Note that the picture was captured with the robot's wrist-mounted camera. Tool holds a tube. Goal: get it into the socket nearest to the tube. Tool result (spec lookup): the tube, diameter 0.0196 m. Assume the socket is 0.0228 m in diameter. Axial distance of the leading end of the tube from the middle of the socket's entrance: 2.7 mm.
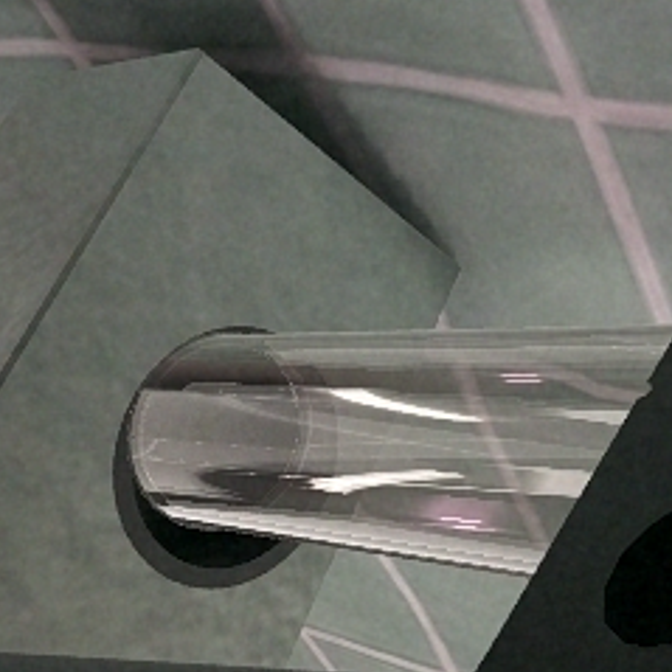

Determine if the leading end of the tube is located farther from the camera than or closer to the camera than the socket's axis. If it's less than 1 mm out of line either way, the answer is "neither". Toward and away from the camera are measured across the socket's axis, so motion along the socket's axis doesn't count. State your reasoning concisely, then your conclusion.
Leading end at x=220, y=429, socket at x=234, y=455
Gap along the axis ≈ 2.7 mm
Pushed straight in, it lands at x=204, y=428
Its miss has a component of 34.4 px closer to the camera
Scale that way ≈ 8.39 px/mm
Offset = 34.4 / 8.39 = 4.1 mm
Answer: closer
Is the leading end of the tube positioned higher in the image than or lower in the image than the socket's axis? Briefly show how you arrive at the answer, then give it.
Leading end at x=220, y=429, socket at x=234, y=455
Gap along the axis ≈ 2.7 mm
Pushed straight in, it lands at x=204, y=428
Its miss has a component of 24.7 px up in the image
Scale that way ≈ 9.96 px/mm
Offset = 24.7 / 9.96 = 2.5 mm
Answer: higher
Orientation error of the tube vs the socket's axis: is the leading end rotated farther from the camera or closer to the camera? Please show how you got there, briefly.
Leading end at x=220, y=429
30 mm back along its center line: x=398, y=441
If it were straight, that would be at x=429, y=446
The difference has a component of 30.2 px closer to the camera
At about 8.54 px/mm, that's 30.2 / 8.54 = 3.5 mm
Its tail end leans asin(3.5 / 30) = 7° that way, so its leading end points farther from the camera
Answer: farther
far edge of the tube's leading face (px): x=305, y=437
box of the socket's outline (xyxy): [132, 345, 323, 568]
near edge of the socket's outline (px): x=134, y=447
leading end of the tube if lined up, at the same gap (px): x=250, y=457
